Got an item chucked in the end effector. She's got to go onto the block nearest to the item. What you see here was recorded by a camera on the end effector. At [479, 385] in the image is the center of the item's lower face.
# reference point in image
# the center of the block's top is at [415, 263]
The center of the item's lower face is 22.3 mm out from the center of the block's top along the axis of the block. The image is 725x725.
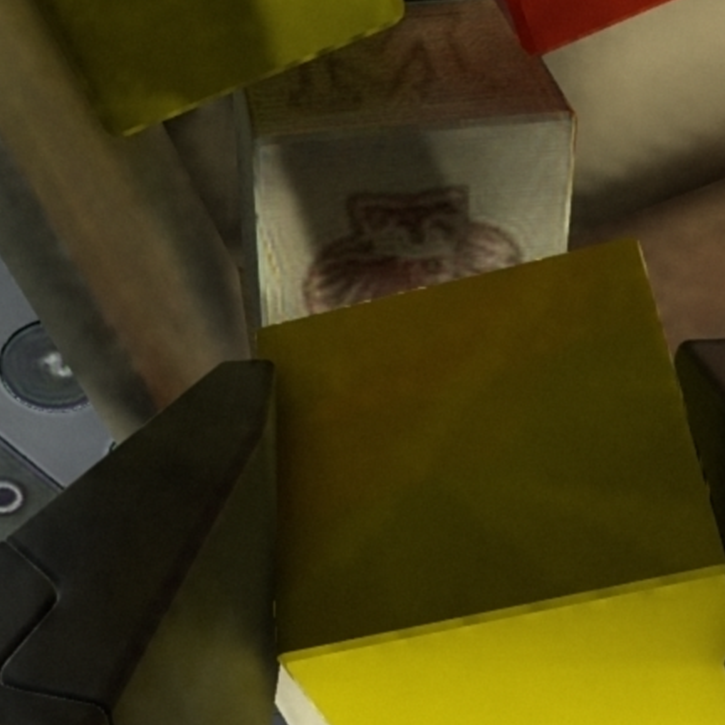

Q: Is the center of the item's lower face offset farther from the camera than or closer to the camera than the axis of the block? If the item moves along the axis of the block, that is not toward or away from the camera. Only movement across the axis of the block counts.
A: closer
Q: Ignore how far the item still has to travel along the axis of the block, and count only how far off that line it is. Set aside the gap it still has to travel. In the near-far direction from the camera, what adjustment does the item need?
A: Move it farther from the camera.
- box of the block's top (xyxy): [250, 111, 581, 400]
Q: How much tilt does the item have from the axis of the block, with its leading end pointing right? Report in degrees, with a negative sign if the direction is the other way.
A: 7
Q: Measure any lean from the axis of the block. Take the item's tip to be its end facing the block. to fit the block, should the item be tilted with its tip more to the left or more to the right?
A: left
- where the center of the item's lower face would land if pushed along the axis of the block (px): [427, 238]
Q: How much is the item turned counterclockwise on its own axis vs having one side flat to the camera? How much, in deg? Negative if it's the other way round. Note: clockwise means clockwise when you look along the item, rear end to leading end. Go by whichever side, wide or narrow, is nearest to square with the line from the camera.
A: 6
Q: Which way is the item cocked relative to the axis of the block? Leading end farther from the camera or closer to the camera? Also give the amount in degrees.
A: closer, 15 degrees
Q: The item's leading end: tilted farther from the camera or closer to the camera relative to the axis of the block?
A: closer
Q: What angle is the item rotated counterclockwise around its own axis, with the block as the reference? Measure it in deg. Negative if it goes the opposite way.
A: 17
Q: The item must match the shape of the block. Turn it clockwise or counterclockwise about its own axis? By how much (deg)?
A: clockwise, 17 degrees
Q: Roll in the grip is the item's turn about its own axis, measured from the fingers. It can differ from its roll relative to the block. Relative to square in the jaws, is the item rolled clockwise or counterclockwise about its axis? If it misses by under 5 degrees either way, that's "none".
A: counterclockwise
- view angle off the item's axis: 55 degrees
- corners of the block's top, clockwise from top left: [250, 140], [581, 111], [560, 371], [265, 400]
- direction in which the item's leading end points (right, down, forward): [-0.07, -0.77, 0.63]
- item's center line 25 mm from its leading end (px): [532, 675]
